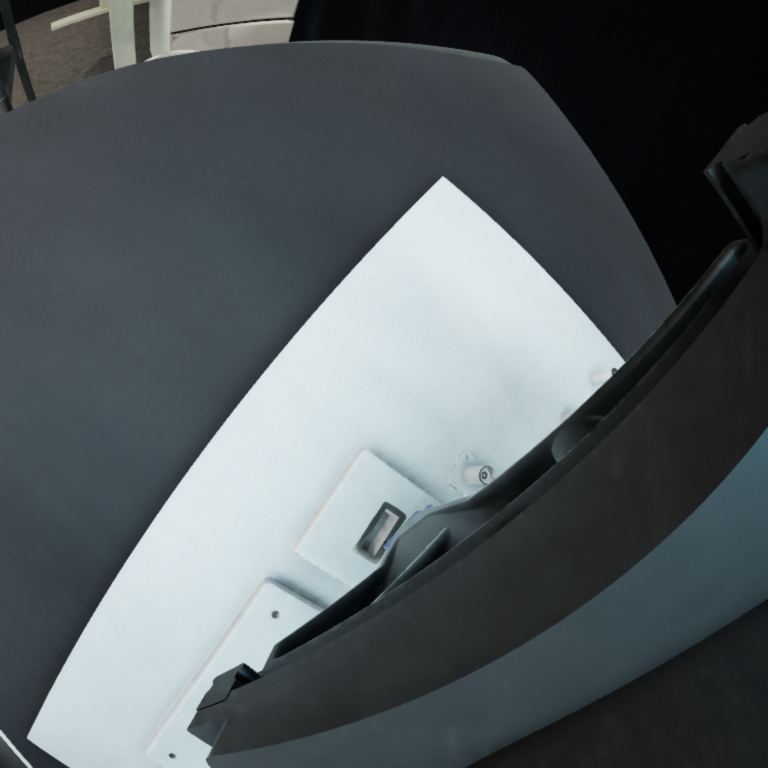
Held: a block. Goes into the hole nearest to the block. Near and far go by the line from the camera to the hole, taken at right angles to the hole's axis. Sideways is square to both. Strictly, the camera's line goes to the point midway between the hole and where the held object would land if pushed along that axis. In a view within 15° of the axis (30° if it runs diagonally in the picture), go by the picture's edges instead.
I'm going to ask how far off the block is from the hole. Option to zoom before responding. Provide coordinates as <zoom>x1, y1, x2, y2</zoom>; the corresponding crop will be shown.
<zoom>310, 470, 430, 590</zoom>
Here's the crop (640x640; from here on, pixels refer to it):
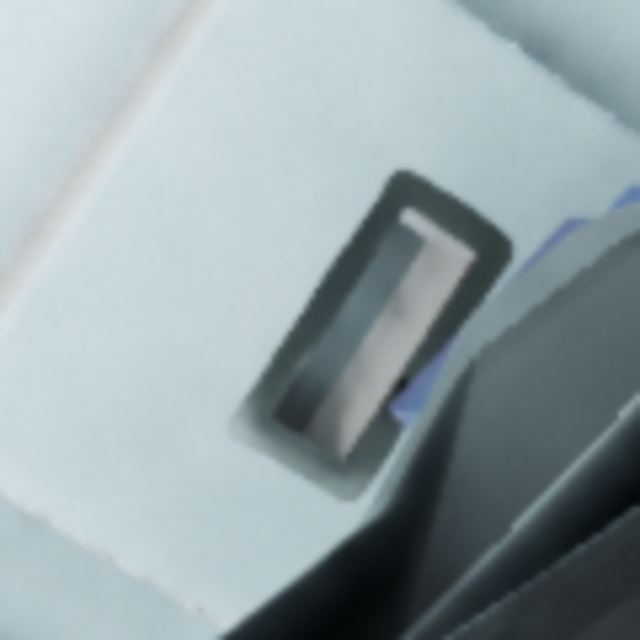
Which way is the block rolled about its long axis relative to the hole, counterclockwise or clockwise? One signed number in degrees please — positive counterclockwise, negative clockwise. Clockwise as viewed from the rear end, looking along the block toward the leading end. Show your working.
Across its leading end, its midline runs from (418, 440) to (596, 250)
Matched to the hole, that would run from (442, 459) to (574, 230)
So it's rolled about 14° clockwise
Answer: -14
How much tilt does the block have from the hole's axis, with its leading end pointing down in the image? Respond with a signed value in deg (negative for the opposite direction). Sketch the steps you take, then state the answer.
Leading end at (509, 344)
10 mm back along its center line: (574, 351)
If it were straight, that would be at (574, 367)
The difference has a component of 15.2 px up in the image
At about 15.32 px/mm, that's 15.2 / 15.32 = 1.0 mm
Its rear end leans asin(1.0 / 10) = 6° that way, so its leading end points down in the image
Answer: 6
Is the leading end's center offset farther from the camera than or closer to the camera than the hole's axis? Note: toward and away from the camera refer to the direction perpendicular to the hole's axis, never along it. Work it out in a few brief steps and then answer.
Leading end at (509, 344), hole at (376, 335)
Gap along the axis ≈ 17.2 mm
Pushed straight in, it lands at (415, 309)
Its miss has a component of 25.8 px farther from the camera
Scale that way ≈ 12.13 px/mm
Offset = 25.8 / 12.13 = 2.1 mm
Answer: Farther
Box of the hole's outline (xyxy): [268, 203, 481, 466]
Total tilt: 6 degrees
